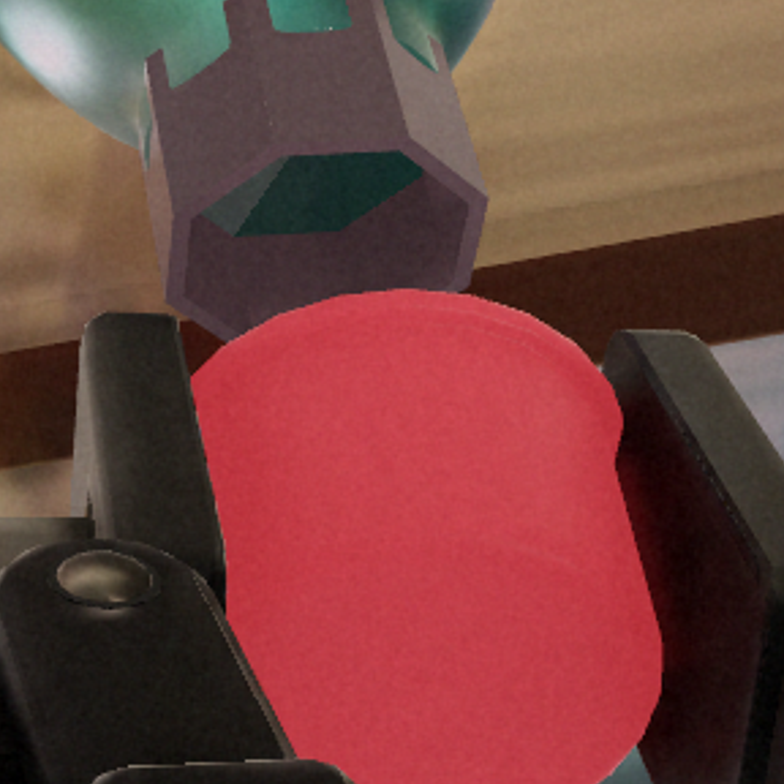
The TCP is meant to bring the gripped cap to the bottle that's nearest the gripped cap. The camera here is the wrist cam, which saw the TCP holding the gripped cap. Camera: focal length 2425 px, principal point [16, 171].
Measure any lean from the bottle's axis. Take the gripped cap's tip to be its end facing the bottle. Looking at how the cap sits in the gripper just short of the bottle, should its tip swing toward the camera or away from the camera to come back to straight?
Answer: Its tip should swing 9° toward the camera.

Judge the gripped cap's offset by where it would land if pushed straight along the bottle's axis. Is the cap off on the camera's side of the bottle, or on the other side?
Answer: the camera's side

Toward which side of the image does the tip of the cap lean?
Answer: Right

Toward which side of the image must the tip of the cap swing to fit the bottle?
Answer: Left

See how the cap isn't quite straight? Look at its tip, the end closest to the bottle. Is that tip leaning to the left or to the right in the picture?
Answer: Right
